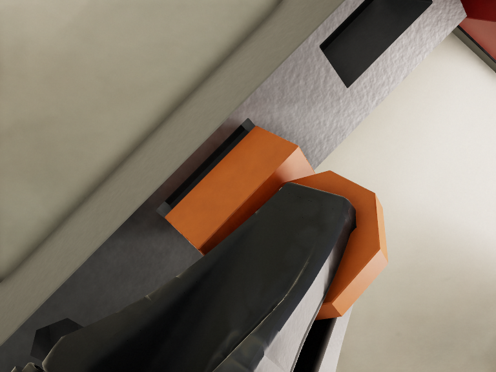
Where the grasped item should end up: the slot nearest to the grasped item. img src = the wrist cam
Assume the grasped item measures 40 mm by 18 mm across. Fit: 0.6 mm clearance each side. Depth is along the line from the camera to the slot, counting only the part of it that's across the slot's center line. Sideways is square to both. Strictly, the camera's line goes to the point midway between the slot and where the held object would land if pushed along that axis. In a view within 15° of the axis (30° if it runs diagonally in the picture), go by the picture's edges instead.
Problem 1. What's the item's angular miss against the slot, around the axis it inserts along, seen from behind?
5 degrees clockwise

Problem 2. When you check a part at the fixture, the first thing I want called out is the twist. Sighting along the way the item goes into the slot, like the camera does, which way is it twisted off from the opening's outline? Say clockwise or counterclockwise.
clockwise

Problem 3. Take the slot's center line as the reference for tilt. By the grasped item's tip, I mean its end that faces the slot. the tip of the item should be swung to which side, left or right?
right

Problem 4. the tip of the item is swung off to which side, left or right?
left

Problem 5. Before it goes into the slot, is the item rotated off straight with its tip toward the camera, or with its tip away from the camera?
It's rotated with its tip toward the camera.

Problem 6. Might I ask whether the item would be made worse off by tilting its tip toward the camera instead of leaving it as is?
Yes
